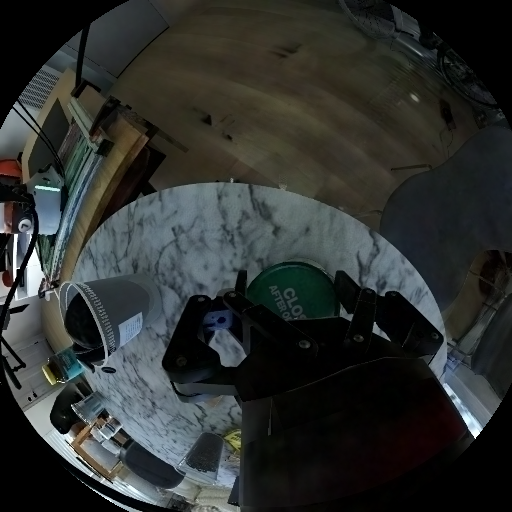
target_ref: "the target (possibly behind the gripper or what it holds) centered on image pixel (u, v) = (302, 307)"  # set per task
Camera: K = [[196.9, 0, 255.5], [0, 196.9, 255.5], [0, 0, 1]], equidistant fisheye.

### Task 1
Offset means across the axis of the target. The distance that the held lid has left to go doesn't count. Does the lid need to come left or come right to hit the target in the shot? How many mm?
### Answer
Right, 10 mm
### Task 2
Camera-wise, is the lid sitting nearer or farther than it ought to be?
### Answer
nearer
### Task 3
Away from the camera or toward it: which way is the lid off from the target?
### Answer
toward
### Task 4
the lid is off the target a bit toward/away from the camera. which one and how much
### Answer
toward, 6 mm
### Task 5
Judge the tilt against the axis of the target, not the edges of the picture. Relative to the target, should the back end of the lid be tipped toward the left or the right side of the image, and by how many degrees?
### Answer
Toward the left side, 12 degrees
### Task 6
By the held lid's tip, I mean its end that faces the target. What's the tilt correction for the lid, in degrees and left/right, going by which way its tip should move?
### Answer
12° right
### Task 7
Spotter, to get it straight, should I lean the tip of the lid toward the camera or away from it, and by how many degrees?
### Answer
Toward the camera, 9°
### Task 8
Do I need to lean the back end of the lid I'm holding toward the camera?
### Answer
No.
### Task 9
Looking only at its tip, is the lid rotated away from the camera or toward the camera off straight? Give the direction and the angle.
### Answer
Away from the camera, 9°
